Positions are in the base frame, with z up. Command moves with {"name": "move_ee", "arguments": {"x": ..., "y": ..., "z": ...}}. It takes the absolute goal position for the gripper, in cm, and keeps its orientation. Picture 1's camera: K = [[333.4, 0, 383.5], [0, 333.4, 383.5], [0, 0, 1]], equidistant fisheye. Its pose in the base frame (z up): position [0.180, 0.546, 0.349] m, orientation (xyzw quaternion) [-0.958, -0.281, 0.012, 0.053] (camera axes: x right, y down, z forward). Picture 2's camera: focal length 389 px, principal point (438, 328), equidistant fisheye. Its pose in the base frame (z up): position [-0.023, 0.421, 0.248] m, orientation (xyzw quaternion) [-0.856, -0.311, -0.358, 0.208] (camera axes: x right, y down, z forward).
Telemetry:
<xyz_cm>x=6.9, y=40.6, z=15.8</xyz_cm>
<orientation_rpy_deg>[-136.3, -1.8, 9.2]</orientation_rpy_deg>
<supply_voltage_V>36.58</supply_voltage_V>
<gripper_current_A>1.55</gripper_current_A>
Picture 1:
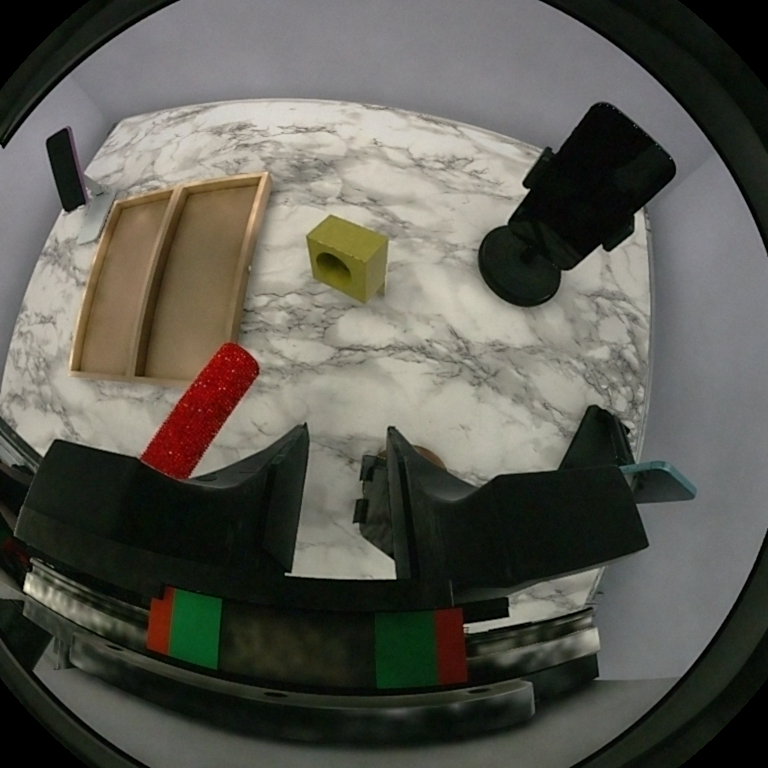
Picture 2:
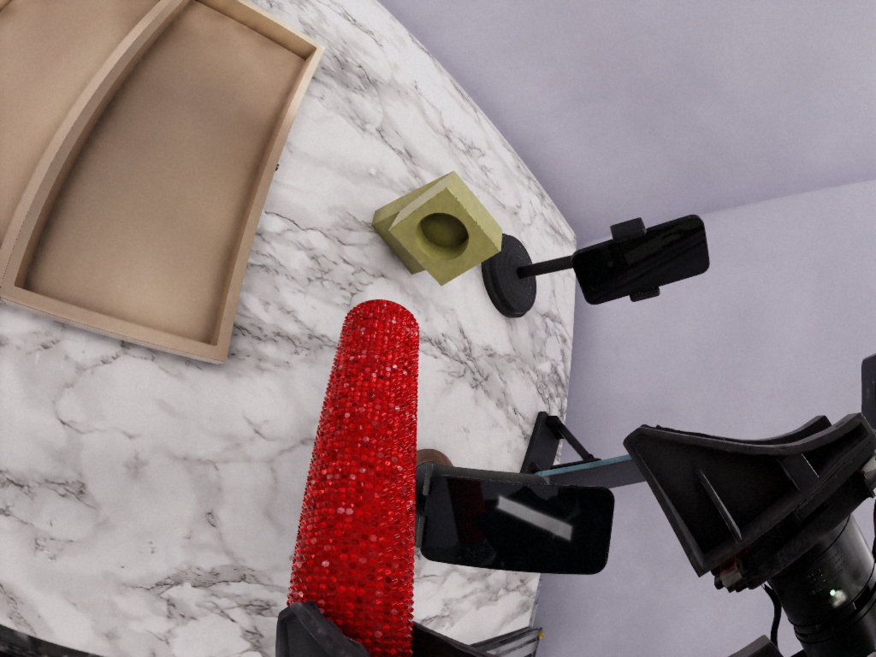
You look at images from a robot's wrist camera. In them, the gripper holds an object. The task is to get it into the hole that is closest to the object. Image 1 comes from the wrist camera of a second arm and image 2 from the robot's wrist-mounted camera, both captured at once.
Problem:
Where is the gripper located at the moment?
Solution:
x=6.9, y=40.6, z=15.8

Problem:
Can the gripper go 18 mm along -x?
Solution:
{"name": "move_ee", "arguments": {"x": 5.1, "y": 40.6, "z": 15.8}}
